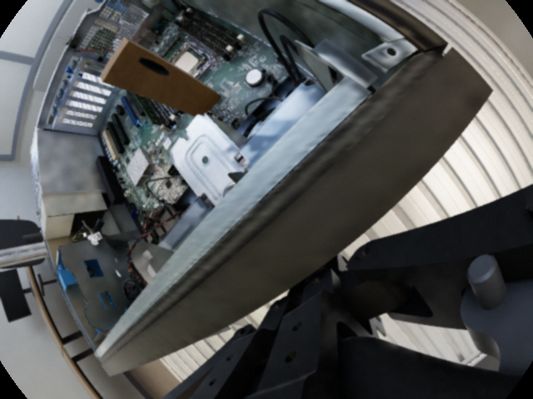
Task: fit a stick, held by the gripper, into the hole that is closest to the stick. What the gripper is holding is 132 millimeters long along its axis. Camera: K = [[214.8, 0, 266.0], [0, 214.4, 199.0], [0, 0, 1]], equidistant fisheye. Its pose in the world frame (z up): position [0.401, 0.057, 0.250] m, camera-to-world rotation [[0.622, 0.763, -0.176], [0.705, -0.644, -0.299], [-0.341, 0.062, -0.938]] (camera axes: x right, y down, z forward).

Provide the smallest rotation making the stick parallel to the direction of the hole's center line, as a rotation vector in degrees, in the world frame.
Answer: [0, -8, 0]
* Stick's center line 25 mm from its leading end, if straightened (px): [267, 205]
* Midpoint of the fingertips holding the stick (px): [323, 272]
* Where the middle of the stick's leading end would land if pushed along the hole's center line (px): [151, 70]
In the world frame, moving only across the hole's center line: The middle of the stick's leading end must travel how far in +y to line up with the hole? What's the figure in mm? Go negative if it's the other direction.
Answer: +3.8
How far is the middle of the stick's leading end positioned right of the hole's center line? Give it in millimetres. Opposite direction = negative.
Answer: -3.8
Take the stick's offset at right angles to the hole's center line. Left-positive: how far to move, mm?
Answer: -3.8 mm
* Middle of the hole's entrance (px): [154, 67]
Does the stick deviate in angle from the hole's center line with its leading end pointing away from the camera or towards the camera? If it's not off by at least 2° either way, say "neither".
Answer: Towards
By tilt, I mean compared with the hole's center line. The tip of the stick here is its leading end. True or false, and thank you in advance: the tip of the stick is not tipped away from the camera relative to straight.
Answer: True
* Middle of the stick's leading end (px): [239, 172]
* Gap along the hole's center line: 130.7 mm
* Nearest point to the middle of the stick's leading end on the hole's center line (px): [244, 167]
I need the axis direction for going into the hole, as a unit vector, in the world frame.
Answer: [-1.00, -0.03, 0.00]
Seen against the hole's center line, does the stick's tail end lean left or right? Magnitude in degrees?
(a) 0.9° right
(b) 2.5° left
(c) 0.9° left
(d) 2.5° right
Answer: d
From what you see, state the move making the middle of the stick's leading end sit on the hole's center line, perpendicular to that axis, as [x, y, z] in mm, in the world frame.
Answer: [-0.1, 3.8, -0.7]
